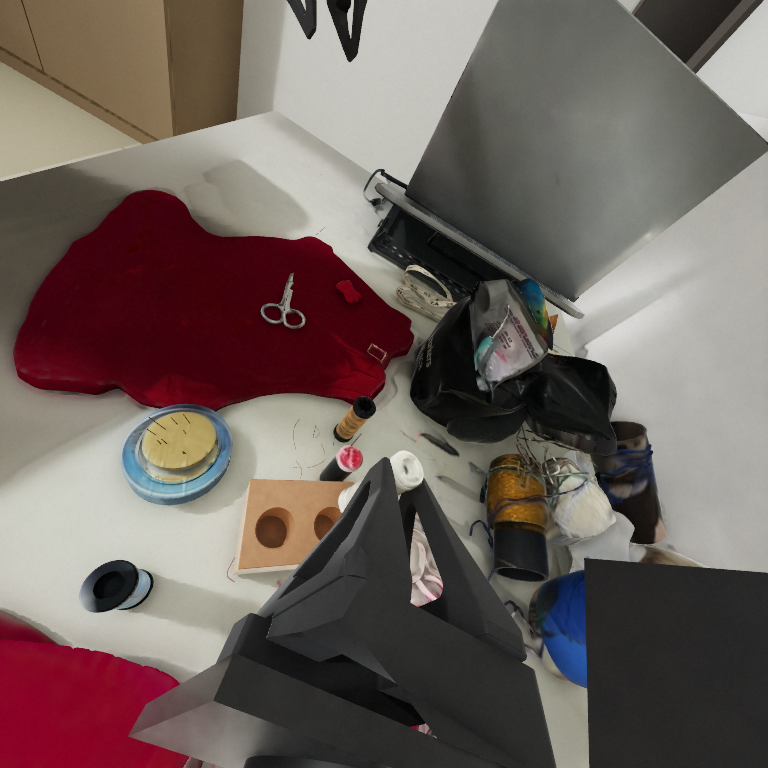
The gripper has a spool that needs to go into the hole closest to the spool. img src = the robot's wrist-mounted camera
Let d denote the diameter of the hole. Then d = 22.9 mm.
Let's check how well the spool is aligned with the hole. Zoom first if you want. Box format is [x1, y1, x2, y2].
[280, 400, 460, 580]
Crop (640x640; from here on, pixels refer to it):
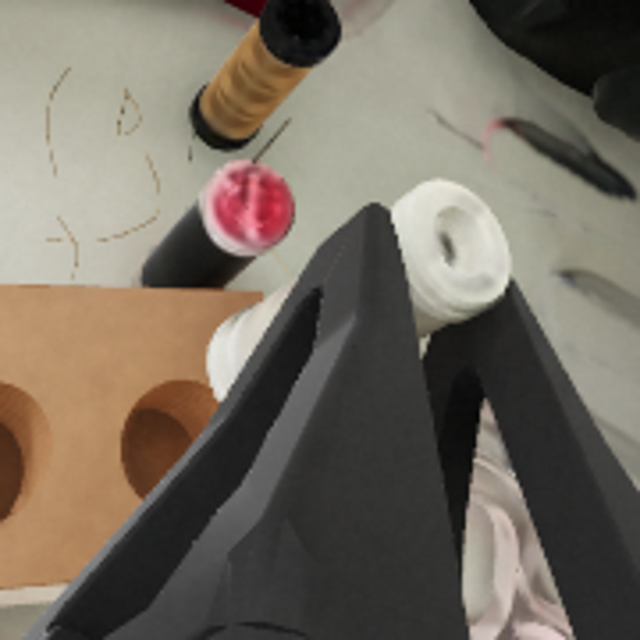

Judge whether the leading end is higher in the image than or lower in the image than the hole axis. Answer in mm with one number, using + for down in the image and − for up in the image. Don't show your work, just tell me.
-7.9

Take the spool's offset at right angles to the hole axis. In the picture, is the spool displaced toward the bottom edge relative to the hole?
No

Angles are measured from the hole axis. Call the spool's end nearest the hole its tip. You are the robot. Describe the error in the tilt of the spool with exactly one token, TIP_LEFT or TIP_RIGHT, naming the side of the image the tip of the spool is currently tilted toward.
TIP_LEFT

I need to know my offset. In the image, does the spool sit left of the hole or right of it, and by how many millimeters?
Right of it, 4.3 mm

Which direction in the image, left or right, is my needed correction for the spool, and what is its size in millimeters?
Left, 4.3 mm

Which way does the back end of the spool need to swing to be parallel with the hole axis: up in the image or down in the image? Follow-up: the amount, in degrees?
Down, 6°

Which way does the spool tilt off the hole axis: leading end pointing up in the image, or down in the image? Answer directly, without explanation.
Down
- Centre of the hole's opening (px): (181, 444)
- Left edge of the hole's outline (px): (120, 439)
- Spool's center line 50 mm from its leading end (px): (431, 259)
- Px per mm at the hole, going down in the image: 5.9
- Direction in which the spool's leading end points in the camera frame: [-0.58, 0.56, 0.59]
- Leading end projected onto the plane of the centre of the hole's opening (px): (207, 401)
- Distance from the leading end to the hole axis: 9.0 mm
